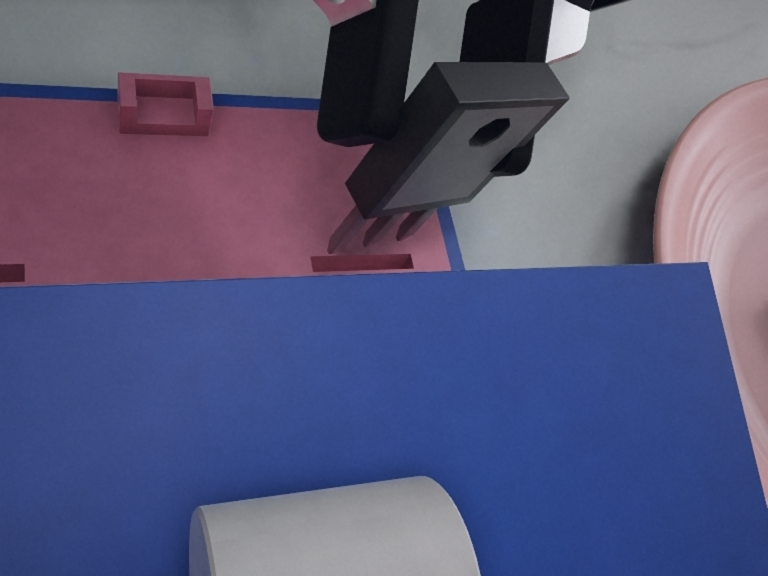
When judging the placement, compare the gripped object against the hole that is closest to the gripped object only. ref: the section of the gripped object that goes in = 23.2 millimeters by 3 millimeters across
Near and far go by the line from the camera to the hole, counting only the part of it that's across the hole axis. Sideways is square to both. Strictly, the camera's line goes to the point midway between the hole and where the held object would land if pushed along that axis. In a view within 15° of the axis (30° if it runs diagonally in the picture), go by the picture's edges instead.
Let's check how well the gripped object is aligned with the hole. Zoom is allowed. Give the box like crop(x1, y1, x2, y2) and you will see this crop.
crop(240, 20, 540, 320)
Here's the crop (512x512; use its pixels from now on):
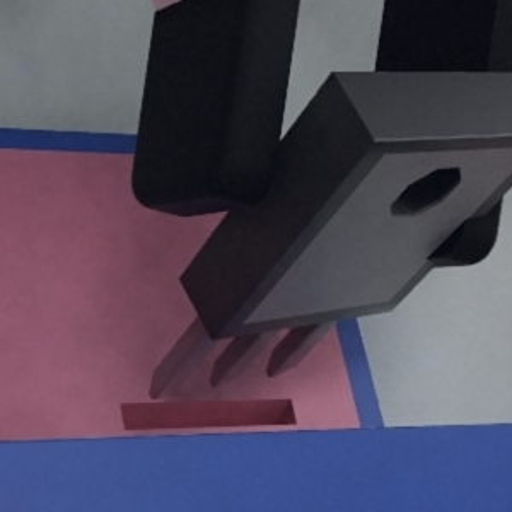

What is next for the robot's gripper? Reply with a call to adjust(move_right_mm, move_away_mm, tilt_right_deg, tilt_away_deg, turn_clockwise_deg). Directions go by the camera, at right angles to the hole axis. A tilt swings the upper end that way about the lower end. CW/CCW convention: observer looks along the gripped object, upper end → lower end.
adjust(1.7, -0.8, -7, -11, 16)

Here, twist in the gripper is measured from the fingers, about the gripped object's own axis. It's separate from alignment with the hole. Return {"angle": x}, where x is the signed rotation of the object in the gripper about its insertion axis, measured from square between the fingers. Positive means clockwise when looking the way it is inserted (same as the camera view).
{"angle": -18}

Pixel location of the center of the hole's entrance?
[210, 414]

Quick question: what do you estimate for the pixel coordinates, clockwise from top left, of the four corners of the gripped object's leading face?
[145, 391], [271, 367], [277, 379], [151, 403]

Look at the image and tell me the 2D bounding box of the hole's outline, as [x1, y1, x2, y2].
[119, 398, 297, 430]

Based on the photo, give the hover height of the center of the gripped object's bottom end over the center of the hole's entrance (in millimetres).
5.4 mm

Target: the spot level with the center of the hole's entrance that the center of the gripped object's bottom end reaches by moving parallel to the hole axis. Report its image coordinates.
[202, 403]
